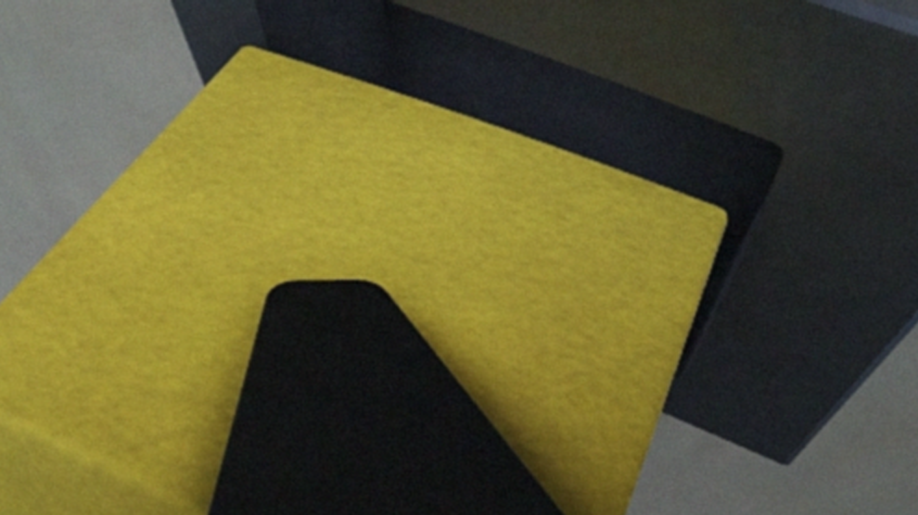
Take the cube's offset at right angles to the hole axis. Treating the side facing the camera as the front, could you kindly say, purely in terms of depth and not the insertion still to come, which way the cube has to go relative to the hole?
Toward the front
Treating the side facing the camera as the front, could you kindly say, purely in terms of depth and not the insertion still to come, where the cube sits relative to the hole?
Behind it
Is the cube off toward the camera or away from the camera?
away from the camera
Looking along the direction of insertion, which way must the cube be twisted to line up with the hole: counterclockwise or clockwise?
counterclockwise
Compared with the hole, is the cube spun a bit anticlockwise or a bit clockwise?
clockwise
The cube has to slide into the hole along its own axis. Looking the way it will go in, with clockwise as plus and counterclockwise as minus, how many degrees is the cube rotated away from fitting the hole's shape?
+2°
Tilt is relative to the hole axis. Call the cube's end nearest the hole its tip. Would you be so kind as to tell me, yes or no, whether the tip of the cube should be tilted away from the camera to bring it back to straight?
No
